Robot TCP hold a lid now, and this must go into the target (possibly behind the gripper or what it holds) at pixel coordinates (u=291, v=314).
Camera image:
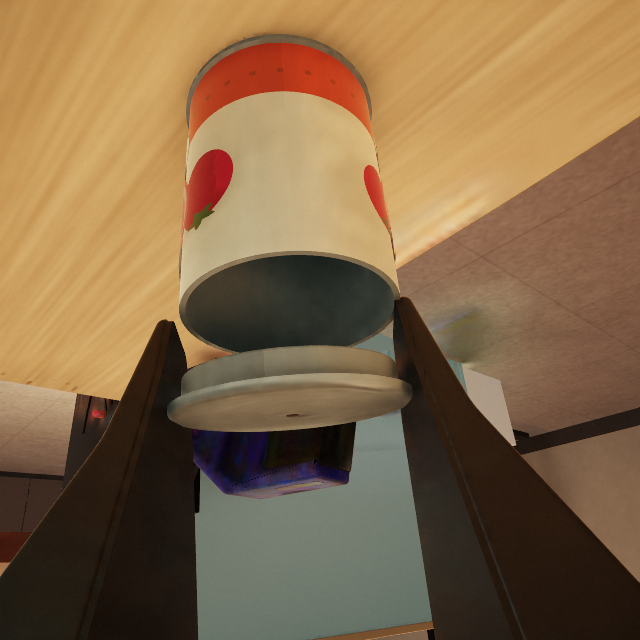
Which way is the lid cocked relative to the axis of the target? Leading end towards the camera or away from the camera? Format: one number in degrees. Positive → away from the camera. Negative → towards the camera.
-8

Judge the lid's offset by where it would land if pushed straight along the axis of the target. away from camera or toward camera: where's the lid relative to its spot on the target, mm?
away from camera, 2.2 mm

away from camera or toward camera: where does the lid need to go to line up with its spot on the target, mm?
toward camera, 2.2 mm

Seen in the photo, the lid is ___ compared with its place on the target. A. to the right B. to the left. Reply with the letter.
B

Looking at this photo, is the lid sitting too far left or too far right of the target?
It's sitting too far left.

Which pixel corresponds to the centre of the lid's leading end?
(290, 376)

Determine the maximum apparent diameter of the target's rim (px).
210 px

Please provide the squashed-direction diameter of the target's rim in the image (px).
101 px

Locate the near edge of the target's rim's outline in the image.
(288, 254)

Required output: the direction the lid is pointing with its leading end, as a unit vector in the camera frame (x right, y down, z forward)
[-0.09, -0.94, 0.33]

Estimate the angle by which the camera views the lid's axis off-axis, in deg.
76°

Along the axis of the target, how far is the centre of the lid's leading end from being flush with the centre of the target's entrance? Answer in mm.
12.5 mm

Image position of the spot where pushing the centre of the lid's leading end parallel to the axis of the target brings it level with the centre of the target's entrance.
(287, 319)

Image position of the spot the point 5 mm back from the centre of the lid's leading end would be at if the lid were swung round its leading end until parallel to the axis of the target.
(291, 400)
